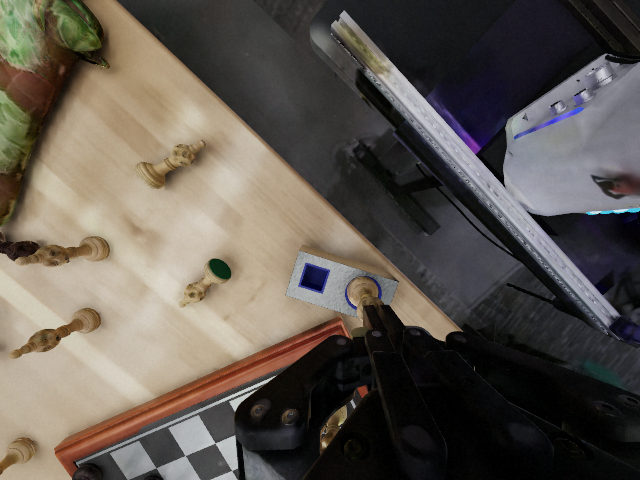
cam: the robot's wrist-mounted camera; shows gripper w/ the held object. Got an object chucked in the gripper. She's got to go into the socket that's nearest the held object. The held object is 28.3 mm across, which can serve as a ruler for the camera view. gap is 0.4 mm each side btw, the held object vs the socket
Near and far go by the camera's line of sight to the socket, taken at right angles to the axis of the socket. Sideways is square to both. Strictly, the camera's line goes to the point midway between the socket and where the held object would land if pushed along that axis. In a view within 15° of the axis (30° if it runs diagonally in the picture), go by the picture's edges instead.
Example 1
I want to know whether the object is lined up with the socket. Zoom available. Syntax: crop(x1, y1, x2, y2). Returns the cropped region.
crop(310, 250, 410, 350)
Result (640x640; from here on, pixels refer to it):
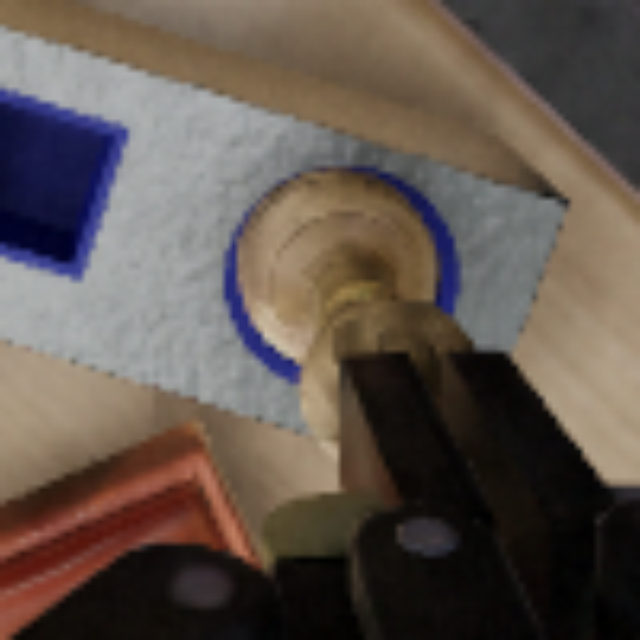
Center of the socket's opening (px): (341, 279)
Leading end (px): (332, 259)
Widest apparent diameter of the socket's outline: 198 px
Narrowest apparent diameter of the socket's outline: 189 px
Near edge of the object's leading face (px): (292, 174)
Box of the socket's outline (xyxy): [242, 183, 440, 373]
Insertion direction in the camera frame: [0.02, -0.12, 0.99]
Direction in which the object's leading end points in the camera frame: [0.01, -0.14, 0.99]
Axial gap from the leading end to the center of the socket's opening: 1.5 mm
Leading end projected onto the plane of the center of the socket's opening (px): (330, 255)
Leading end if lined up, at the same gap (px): (343, 283)

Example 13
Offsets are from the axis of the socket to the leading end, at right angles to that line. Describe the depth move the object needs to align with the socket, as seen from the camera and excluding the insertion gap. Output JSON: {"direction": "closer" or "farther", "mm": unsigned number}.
{"direction": "farther", "mm": 4.0}
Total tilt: 1.1°
